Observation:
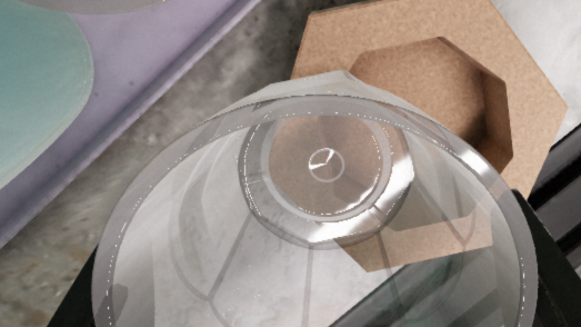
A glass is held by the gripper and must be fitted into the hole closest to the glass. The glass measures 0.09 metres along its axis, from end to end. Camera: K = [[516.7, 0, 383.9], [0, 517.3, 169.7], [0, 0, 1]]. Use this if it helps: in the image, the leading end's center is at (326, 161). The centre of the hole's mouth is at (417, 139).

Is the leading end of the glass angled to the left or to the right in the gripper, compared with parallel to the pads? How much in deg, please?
1° left

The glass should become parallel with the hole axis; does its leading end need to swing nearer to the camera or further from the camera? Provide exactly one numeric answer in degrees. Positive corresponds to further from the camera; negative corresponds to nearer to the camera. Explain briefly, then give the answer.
Leading end at (326, 161)
50 mm back along its center line: (327, 222)
If it were straight, that would be at (326, 220)
The difference has a component of 2.1 px further from the camera
At about 3.51 px/mm, that's 2.1 / 3.51 = 0.6 mm
Its rear end leans asin(0.6 / 50) = 1° that way, so its leading end points nearer to the camera
Answer: 1

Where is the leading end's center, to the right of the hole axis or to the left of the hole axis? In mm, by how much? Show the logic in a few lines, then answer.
Leading end at (326, 161), hole at (417, 139)
Gap along the axis ≈ 2.7 mm
Pushed straight in, it lands at (326, 159)
Its miss has a component of 93.3 px to the left
Scale that way ≈ 2.78 px/mm
Offset = 93.3 / 2.78 = 33.6 mm
Answer: 33.6 mm left

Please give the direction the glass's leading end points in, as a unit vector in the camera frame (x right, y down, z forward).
[-0.11, -0.33, 0.94]

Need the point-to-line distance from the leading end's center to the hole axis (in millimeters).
33.7
